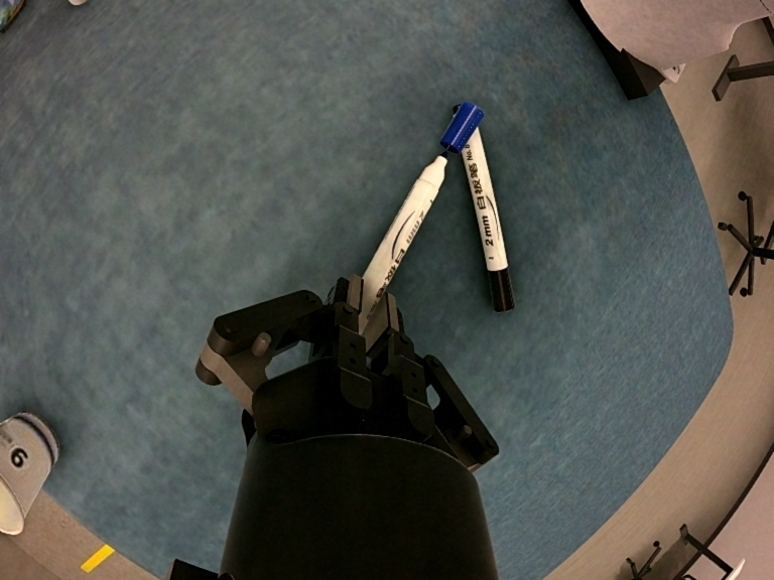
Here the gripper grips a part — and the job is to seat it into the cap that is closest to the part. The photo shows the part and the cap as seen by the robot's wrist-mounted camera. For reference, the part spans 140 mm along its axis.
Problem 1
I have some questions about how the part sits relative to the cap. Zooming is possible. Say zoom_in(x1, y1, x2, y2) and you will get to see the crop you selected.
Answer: zoom_in(390, 110, 500, 220)
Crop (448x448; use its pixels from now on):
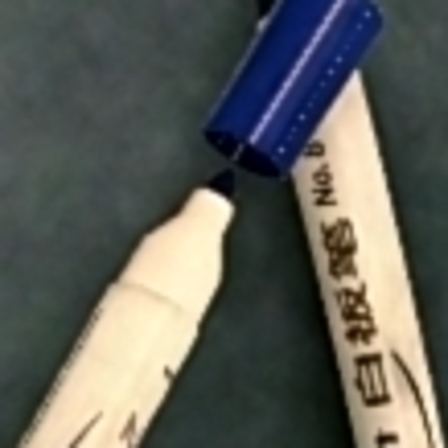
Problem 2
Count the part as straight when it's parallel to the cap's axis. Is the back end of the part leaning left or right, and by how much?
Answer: Right, 2°
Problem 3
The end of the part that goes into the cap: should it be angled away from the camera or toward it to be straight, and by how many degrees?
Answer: Toward the camera, 12°
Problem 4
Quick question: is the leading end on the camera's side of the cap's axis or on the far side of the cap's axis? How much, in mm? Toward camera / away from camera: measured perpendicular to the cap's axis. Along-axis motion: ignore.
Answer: Hard to tell from this view: probably between 1.0 mm to the camera's side and 10.0 mm to the far side. A closer look or another angle would help.
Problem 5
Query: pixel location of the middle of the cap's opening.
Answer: (243, 154)
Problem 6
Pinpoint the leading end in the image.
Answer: (230, 172)
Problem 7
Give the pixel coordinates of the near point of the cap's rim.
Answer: (249, 144)
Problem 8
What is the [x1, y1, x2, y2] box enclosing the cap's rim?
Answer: [205, 130, 280, 178]
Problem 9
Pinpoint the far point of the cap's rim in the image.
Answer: (237, 163)
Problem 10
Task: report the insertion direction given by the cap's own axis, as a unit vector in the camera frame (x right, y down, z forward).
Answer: [0.51, -0.85, -0.15]
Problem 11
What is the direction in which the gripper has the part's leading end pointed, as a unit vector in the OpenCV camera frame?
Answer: [0.48, -0.88, 0.06]
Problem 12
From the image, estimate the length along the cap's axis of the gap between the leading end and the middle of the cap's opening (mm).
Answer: 3.0
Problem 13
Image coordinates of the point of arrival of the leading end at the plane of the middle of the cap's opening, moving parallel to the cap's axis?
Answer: (240, 156)
